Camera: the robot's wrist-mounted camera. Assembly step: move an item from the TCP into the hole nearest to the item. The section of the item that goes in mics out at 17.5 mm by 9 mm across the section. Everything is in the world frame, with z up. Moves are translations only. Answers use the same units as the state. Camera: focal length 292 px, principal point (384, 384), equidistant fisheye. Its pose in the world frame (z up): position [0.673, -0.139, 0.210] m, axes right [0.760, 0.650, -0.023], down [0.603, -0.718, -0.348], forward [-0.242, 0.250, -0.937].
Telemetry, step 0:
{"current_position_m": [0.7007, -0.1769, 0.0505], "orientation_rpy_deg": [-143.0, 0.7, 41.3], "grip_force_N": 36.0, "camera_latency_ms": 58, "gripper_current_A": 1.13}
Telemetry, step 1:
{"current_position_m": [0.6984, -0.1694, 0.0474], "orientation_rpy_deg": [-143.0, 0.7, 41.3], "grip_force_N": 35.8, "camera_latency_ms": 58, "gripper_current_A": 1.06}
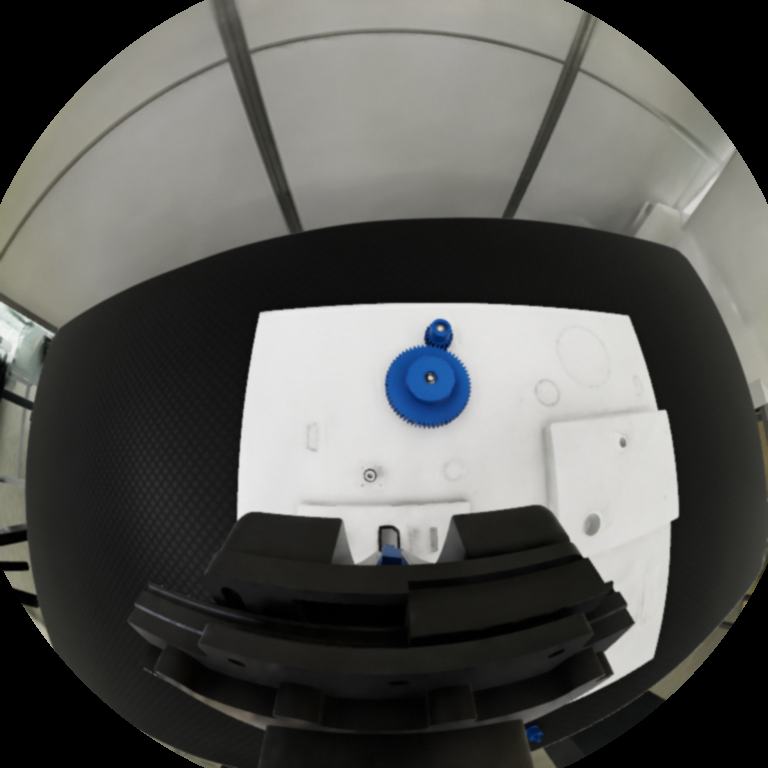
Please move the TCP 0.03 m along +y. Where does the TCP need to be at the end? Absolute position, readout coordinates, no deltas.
[0.6984, -0.1394, 0.0474]
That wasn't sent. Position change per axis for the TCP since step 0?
[-0.0023, 0.0075, -0.0031]
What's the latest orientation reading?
[-143.0, 0.7, 41.3]
